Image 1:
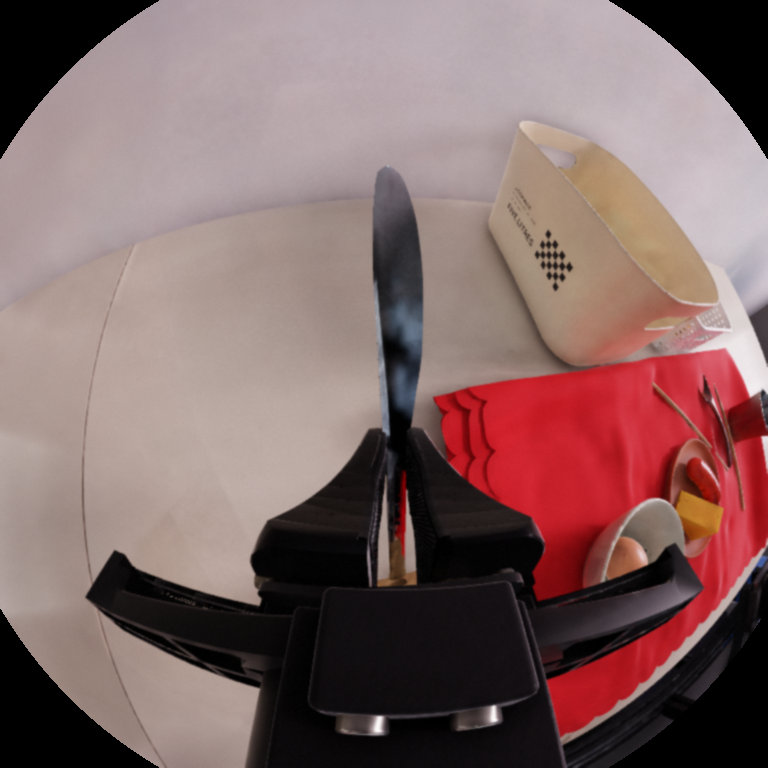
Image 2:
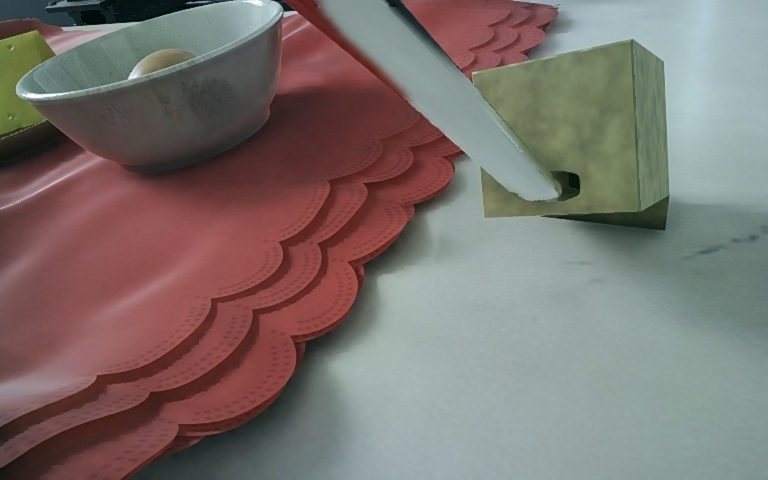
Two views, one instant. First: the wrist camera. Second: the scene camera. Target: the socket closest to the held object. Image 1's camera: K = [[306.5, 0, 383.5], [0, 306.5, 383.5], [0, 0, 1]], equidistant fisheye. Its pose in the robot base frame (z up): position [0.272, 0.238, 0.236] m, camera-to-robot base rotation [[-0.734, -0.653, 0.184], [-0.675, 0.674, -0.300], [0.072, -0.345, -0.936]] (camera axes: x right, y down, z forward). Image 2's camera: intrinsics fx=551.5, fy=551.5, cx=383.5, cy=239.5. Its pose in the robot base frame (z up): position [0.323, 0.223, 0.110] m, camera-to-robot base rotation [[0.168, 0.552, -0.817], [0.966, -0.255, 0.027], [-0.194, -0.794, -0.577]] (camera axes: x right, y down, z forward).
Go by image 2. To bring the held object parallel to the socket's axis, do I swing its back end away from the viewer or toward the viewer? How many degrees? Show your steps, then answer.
Leading end at (540, 193)
50 mm back along its center line: (464, 120)
If it were straight, that would be at (438, 218)
The difference has a component of 39.7 px toward the viewer
At about 5.52 px/mm, that's 39.7 / 5.52 = 7.2 mm
Its back end leans asin(7.2 / 50) = 8° that way, so its leading end points away from the viewer
Answer: Away, 8°

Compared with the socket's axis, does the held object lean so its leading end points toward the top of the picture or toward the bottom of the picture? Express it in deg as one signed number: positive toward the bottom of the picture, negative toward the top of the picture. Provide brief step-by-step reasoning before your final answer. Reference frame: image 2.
Leading end at (540, 193)
50 mm back along its center line: (464, 120)
If it were straight, that would be at (438, 218)
The difference has a component of 88.3 px toward the top of the picture
At about 6.16 px/mm, that's 88.3 / 6.16 = 14.3 mm
Its back end leans asin(14.3 / 50) = 17° that way, so its leading end points toward the bottom of the picture
Answer: 17

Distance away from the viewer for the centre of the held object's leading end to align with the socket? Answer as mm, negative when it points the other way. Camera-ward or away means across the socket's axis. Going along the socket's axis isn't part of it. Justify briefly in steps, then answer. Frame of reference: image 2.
Image 2: leading end at (540, 193), socket at (550, 186)
Image 1: leading end at (397, 577), socket at (396, 583)
Let g be the gap along the axis, d the offset away from image 2's camera, and s the offset downward in image 2
s ≈ 1.1 mm
In image 2 it looks 2.6 mm out along the axis: 0.31 g + 0.95 d - 0.01 s = 2.6
In image 1 it looks 3.9 mm out along the axis: 0.71 g + 0.33 d + 0.62 s = 3.9
Solving: g = 3.8 mm, d = 1.5 mm
Answer: -1.5

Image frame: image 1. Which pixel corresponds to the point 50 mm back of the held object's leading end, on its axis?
(397, 534)

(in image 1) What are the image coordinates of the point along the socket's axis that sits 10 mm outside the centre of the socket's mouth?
(396, 572)

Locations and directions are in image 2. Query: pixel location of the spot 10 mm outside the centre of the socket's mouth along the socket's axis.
(536, 189)

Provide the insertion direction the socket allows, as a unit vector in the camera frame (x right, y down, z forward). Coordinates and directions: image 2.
[0.57, -0.15, 0.81]

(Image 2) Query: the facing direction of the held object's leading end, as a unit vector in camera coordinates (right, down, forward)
[0.49, 0.16, 0.86]

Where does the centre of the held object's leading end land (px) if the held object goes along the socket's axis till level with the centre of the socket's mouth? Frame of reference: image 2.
(545, 192)

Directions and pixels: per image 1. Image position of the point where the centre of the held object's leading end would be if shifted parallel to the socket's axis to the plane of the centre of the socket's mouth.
(397, 581)

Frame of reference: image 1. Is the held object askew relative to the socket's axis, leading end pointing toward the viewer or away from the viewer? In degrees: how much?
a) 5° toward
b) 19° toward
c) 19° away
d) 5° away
c

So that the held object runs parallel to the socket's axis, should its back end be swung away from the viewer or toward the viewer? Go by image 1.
Away
